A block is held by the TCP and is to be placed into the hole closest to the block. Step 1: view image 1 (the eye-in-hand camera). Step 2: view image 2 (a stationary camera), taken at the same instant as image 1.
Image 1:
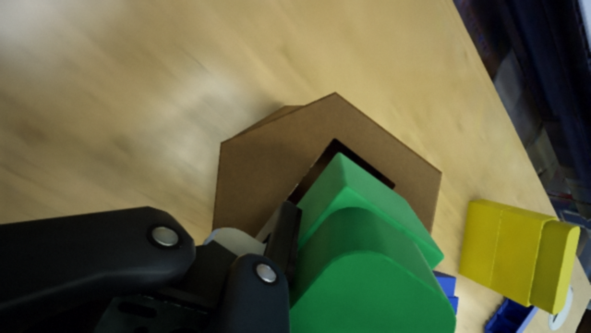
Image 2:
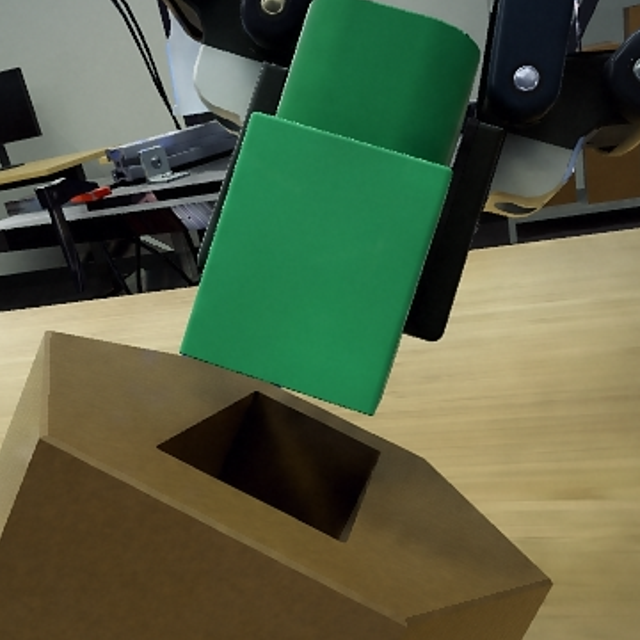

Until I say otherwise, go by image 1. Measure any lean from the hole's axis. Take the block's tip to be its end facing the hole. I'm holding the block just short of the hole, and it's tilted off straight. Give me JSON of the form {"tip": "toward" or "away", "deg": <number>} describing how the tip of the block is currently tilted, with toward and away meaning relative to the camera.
{"tip": "toward", "deg": 9}
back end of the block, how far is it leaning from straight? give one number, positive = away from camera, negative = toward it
+9°
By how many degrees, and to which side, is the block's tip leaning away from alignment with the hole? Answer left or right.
4 degrees, left
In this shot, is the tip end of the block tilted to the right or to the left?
It's tilted to the left.
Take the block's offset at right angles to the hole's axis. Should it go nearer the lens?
Yes
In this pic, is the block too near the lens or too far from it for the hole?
Too far
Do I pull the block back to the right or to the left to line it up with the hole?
left
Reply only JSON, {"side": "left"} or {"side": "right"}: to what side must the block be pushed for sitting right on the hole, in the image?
{"side": "left"}
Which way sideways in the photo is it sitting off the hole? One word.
right
